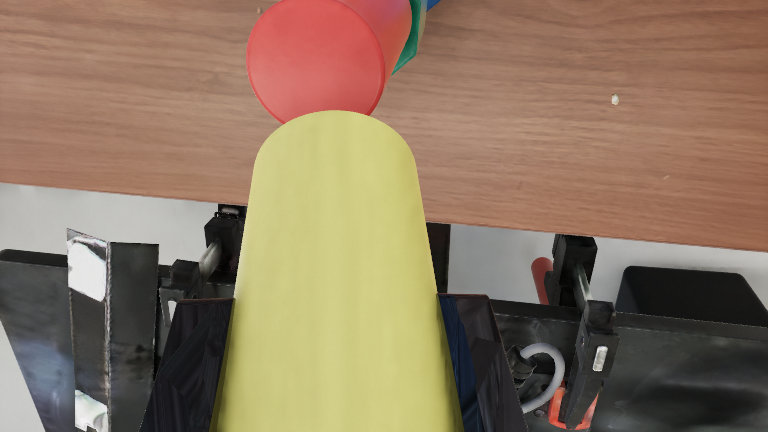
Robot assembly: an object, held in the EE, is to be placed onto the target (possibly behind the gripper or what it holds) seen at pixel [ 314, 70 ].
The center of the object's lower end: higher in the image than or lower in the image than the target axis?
Lower

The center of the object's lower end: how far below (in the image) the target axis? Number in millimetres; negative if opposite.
+13.5

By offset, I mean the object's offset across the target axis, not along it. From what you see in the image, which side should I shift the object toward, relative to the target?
The left

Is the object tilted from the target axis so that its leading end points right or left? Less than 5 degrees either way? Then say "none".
Left

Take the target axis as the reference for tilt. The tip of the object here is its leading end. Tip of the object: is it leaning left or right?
Left.

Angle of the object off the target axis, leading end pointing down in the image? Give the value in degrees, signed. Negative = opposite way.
-15

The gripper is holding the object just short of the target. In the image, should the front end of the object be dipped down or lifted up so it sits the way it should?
down

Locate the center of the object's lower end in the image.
[336, 176]

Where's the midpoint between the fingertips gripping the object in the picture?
[338, 336]

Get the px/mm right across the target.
4.7

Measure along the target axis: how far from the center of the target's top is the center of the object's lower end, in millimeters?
22.0 mm

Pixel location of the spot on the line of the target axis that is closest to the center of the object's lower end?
[282, 104]

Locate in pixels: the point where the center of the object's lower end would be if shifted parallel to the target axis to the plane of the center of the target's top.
[357, 133]
